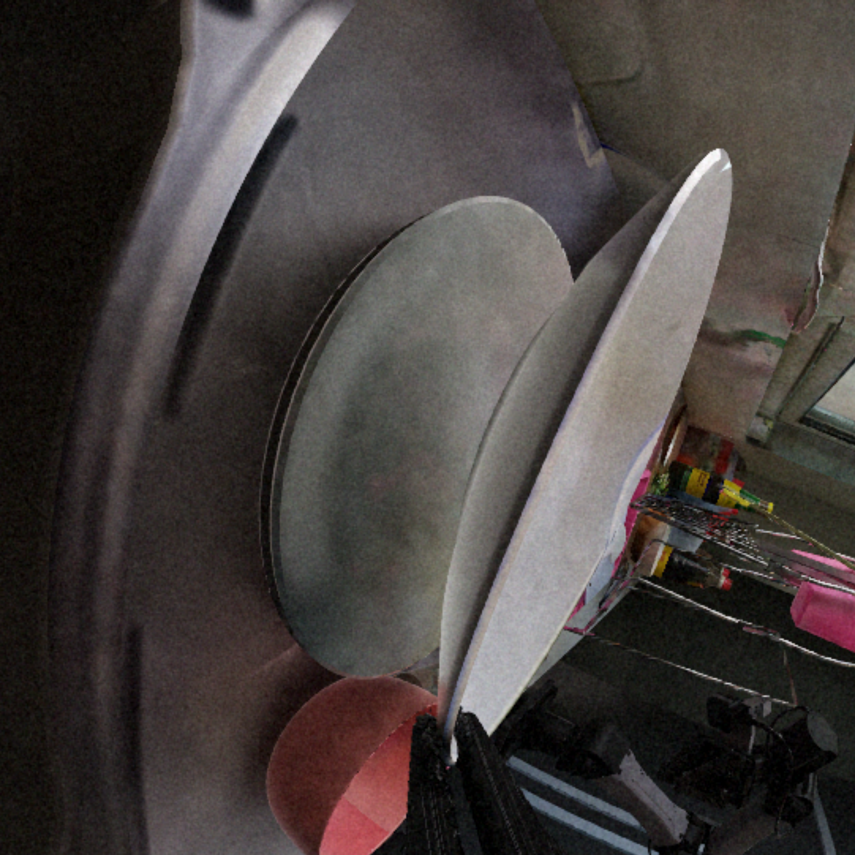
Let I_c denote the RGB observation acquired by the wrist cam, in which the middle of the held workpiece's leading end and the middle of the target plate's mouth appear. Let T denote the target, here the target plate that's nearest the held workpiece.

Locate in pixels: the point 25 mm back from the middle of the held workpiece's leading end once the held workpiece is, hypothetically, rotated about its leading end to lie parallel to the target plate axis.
(614, 463)

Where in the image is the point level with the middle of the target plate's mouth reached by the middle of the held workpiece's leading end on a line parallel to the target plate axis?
(457, 410)

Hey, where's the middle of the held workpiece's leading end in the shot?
(544, 439)

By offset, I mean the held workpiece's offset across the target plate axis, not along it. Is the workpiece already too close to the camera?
Yes

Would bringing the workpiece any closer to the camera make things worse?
Yes

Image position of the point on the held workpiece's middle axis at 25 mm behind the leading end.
(612, 470)

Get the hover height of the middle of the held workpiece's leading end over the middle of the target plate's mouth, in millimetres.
35 mm

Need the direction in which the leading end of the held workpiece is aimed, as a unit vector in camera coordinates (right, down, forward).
[-0.86, -0.43, 0.28]

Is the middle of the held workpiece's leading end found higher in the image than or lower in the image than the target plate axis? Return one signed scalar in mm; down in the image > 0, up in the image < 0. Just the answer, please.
-15

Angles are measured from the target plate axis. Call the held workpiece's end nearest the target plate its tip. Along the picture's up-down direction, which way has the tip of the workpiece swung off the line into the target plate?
Upward

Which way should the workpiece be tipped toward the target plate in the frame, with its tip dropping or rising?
dropping

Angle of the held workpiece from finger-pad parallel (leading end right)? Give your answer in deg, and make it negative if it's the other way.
-46

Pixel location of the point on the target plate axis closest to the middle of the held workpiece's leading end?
(552, 486)

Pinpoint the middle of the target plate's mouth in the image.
(476, 457)

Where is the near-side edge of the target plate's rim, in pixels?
(306, 413)

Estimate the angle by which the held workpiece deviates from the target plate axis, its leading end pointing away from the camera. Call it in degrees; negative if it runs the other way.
-5

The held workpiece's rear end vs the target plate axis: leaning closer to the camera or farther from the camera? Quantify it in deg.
Farther, 5°

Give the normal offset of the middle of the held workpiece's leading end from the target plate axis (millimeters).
30 mm
